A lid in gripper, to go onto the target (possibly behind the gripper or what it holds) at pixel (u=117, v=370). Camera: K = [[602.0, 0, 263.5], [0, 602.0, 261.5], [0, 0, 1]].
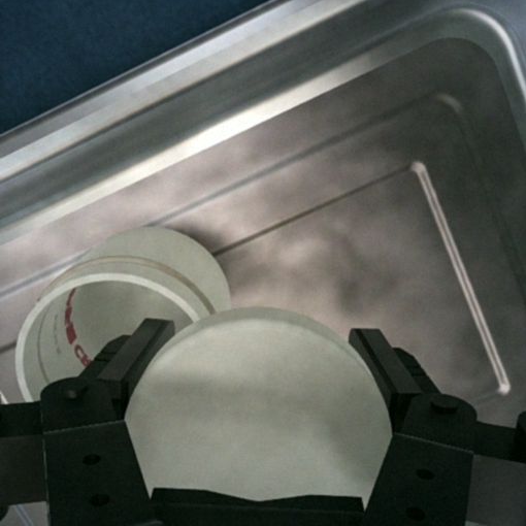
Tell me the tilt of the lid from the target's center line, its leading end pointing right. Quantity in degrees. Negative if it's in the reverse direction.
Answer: 2

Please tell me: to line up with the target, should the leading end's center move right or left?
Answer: left

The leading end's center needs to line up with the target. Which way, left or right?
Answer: left

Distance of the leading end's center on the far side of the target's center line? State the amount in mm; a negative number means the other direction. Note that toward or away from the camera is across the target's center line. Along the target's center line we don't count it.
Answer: 0.5

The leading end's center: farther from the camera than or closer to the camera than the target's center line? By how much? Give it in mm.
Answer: farther, 0.5 mm

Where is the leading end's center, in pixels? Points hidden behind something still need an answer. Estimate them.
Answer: (257, 428)

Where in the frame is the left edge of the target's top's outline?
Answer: (14, 345)

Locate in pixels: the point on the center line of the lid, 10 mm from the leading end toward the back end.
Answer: (256, 451)

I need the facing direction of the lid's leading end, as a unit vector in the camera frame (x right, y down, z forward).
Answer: [0.01, -0.17, 0.99]

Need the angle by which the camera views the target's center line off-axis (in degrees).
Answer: 29°

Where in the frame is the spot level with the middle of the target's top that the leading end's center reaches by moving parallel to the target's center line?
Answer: (258, 405)

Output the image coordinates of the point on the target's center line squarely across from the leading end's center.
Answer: (106, 390)
